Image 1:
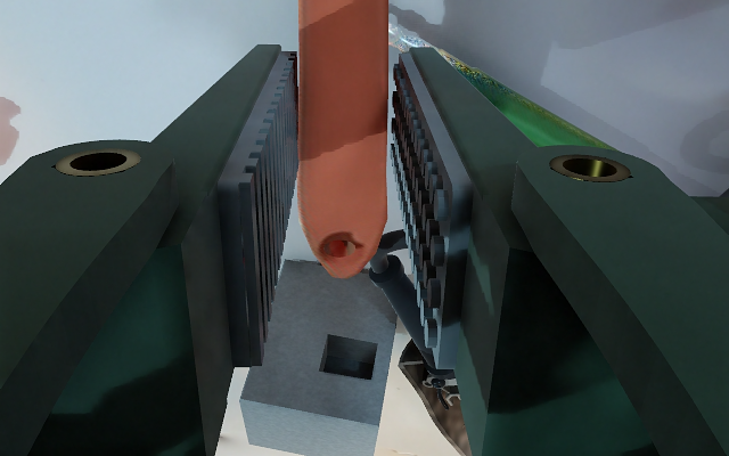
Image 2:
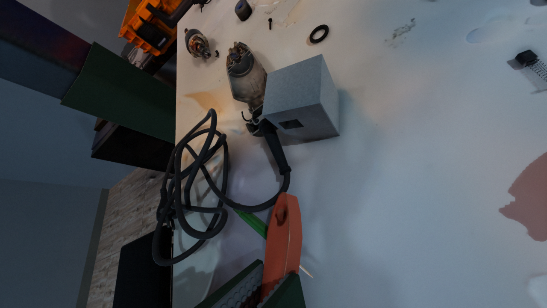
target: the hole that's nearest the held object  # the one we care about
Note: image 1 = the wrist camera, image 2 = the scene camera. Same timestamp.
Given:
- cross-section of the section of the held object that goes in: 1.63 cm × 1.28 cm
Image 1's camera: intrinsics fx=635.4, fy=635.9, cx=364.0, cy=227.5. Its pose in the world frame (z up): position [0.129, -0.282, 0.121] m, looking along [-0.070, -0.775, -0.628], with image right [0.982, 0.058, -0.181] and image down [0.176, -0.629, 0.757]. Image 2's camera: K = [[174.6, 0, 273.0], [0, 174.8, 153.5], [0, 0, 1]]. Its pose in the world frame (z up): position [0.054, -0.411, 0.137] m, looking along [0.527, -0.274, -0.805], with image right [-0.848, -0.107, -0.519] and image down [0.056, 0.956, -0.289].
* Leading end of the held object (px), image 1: x=342, y=258
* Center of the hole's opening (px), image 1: x=348, y=356
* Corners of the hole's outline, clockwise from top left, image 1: x=327, y=334, x=378, y=343, x=371, y=381, x=318, y=371
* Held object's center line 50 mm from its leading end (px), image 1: x=351, y=130
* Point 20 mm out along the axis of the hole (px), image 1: x=351, y=326
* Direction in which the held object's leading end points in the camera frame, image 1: [-0.07, 0.56, 0.83]
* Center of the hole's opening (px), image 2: x=290, y=124
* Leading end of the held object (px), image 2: x=289, y=193
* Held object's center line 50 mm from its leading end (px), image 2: x=277, y=273
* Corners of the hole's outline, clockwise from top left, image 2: x=277, y=122, x=297, y=119, x=304, y=126, x=285, y=129
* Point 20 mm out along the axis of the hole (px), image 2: x=288, y=147
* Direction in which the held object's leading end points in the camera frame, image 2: [0.17, -0.93, 0.33]
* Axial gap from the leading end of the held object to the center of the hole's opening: 55.2 mm
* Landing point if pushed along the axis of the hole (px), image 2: x=294, y=123
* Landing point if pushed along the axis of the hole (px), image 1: x=337, y=356
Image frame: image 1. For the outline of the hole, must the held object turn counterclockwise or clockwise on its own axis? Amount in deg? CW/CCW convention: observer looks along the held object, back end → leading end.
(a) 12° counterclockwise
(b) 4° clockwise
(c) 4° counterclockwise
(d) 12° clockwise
d
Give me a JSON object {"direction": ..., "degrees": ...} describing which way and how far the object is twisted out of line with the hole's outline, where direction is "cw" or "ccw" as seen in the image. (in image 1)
{"direction": "ccw", "degrees": 12}
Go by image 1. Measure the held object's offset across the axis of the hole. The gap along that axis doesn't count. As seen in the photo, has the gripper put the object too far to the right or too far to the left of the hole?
It has put it too far to the left.
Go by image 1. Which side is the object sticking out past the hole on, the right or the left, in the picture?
left
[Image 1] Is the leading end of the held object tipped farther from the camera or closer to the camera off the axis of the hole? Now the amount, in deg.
Farther, 5°
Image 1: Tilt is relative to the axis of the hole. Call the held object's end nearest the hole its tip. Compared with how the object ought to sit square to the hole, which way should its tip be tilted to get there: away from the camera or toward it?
Toward it
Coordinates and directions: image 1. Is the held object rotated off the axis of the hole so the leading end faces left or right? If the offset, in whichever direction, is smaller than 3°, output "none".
none
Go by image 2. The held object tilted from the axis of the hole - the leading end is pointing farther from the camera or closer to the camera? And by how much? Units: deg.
Farther, 4°
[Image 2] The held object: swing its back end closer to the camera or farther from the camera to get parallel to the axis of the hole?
Farther
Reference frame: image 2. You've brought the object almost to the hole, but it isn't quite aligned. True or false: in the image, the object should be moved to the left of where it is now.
True
